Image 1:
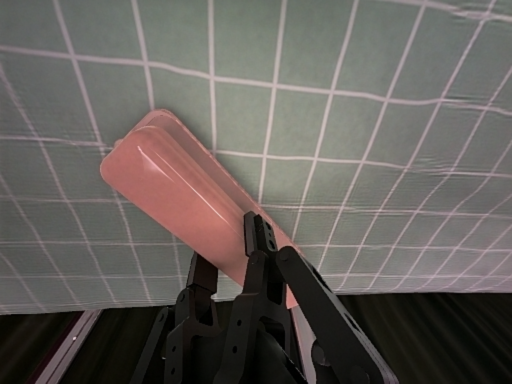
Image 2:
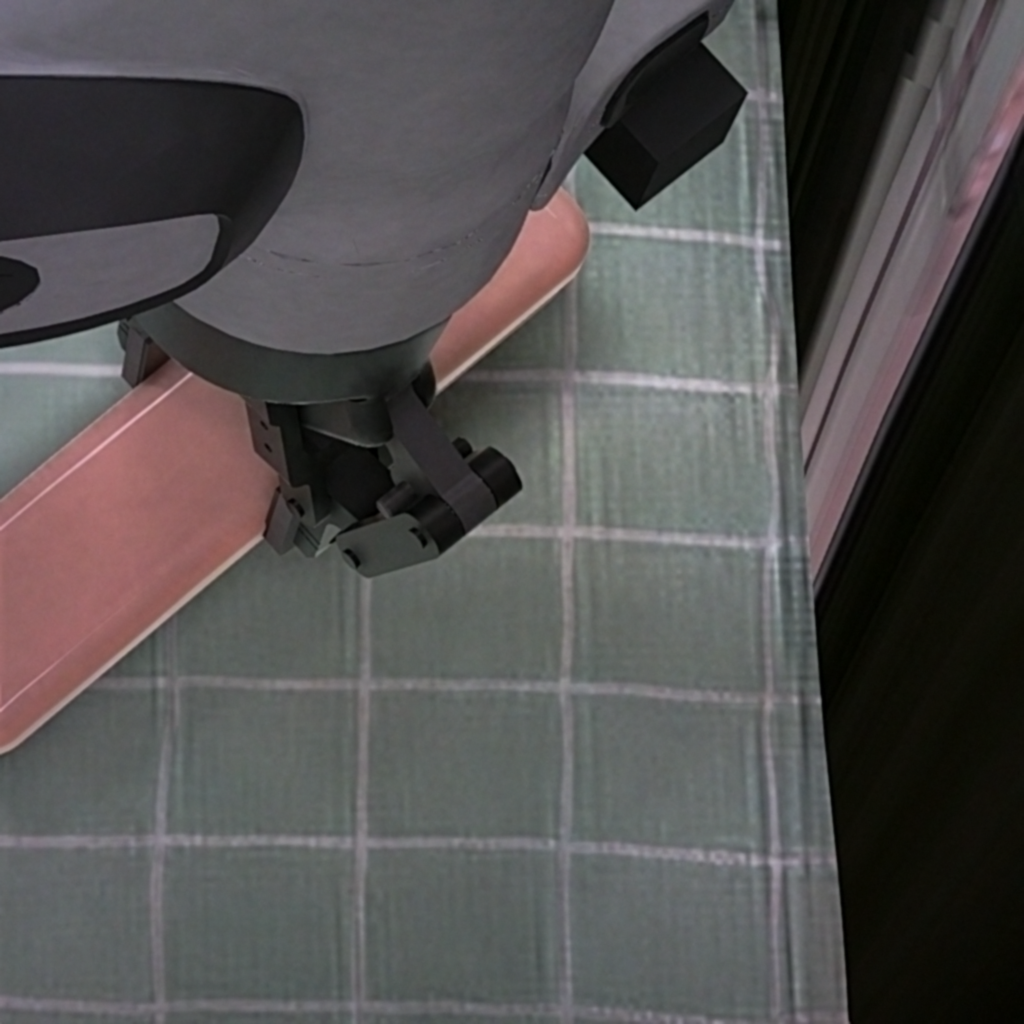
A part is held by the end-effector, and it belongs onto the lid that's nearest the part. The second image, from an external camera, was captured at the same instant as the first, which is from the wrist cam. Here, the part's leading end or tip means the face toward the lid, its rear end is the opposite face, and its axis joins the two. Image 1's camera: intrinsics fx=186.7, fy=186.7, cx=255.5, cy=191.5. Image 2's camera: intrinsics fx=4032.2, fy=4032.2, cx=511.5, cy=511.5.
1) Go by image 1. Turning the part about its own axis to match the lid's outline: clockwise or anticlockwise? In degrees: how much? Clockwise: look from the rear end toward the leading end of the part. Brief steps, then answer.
Across its leading end, its midline runs from (131, 140) to (291, 288)
Matched to the lid, that would run from (130, 140) to (291, 288)
So it's rolled about 0°
=> 0°

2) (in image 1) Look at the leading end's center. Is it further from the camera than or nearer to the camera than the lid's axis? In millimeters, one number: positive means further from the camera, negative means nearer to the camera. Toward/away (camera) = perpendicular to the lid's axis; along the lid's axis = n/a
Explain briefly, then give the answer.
Image 1: leading end at (231, 233), lid at (232, 217)
Image 2: leading end at (236, 441), lid at (215, 455)
Let g be the gap along the axis, d the offset away from image 1's camera, and s the offset to the right in image 1
s ≈ -0.3 mm
In image 1 it looks 12.4 mm out along the axis: 0.62 g + 0.78 d = 12.4
In image 2 it looks 5.4 mm across the axis (right is positive): 0.99 d + 0.15 s = 5.4
Solving: g = 13.1 mm, d = 5.5 mm
=> 5.5

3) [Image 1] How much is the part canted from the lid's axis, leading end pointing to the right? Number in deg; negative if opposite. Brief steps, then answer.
Leading end at (231, 233)
20 mm back along its center line: (228, 251)
If it were straight, that would be at (230, 251)
The difference has a component of 1.8 px to the left
At about 1.36 px/mm, that's 1.8 / 1.36 = 1.3 mm
Its rear end leans asin(1.3 / 20) = 4° that way, so its leading end points to the right
=> 4

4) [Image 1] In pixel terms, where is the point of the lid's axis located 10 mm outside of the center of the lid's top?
(232, 225)

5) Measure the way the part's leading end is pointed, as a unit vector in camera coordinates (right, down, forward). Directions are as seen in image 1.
[0.00, -0.50, 0.86]

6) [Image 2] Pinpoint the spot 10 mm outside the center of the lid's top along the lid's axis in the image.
(214, 442)

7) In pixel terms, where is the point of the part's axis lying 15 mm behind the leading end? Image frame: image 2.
(234, 425)

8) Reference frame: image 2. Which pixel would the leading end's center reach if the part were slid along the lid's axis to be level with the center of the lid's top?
(238, 457)

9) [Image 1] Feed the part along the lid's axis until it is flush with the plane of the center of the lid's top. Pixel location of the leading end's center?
(231, 222)

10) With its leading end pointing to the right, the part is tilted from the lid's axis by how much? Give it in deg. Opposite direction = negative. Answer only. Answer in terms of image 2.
1

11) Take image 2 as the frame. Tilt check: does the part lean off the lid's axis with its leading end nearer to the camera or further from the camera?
further

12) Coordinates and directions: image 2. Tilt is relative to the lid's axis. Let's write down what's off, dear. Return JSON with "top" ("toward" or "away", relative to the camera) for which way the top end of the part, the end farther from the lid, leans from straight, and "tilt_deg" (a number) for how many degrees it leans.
{"top": "toward", "tilt_deg": 4}
